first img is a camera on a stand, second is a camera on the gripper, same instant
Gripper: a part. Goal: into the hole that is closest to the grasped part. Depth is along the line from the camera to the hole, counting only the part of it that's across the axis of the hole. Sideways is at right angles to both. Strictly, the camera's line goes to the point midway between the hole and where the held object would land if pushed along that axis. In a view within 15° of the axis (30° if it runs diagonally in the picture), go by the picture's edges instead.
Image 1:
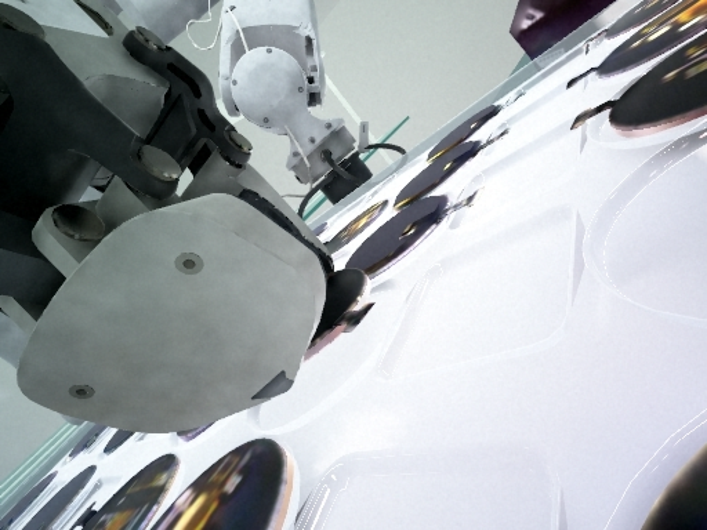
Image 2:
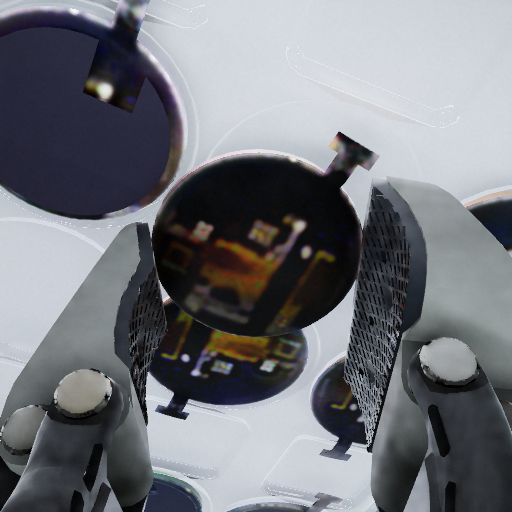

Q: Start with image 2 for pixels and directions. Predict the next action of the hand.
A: Tilt the part's back end 8 degrees away from the viewer, pivoting on its leading end. Move the part 11.8 mm to the right and 7.9 mm toward the viewer. Then slide it straight in.
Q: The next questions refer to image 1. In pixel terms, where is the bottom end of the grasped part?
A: x=301, y=325
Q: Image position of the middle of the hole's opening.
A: x=325, y=344
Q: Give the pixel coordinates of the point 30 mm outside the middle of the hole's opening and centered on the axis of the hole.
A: x=241, y=255
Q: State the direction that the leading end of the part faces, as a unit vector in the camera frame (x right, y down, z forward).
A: [0.52, 0.81, 0.29]
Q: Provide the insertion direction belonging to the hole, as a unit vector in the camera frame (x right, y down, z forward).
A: [0.63, 0.74, 0.23]
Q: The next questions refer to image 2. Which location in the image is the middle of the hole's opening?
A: x=310, y=204
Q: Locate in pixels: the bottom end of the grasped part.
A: x=257, y=247
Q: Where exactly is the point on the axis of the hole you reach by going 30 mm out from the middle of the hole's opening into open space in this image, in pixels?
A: x=319, y=301
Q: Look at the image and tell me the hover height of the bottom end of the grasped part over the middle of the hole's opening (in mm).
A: 4.3
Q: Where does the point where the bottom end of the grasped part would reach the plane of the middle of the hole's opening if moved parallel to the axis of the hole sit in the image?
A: x=257, y=235
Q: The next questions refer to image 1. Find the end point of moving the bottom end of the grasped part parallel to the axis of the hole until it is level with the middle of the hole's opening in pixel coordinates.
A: x=311, y=336
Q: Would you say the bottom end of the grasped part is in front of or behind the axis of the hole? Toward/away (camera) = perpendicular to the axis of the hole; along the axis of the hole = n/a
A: Behind
